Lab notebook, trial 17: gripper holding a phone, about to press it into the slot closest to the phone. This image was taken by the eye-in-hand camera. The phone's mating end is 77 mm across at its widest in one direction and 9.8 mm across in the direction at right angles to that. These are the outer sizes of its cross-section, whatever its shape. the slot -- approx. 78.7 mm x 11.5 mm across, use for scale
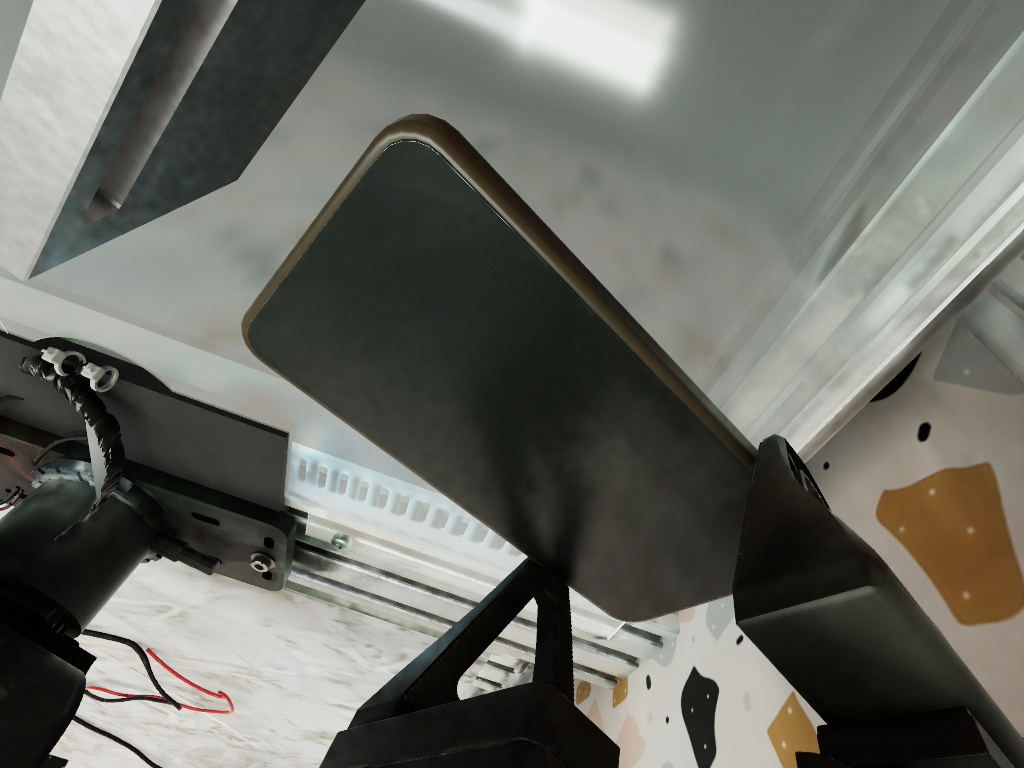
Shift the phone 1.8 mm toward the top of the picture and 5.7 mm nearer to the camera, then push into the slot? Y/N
No. Tilt the phone's rear end 3 degrees toward the bottom of the picture, pivoting on its leading end. Then make that move, and slide it straight in.

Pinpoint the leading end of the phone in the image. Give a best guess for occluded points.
[307, 230]

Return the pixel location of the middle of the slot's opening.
[171, 86]

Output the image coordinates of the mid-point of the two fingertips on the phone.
[651, 517]

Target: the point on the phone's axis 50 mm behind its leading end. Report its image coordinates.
[475, 375]

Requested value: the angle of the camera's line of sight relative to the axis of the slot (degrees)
70 degrees

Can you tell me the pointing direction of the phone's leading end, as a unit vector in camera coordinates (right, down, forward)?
[-0.70, -0.62, -0.34]

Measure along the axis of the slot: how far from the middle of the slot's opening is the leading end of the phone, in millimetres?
32.3 mm

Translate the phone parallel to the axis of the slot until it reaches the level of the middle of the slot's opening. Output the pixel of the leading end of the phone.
[173, 102]

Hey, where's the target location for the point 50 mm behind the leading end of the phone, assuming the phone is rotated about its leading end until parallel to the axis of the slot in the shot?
[467, 383]
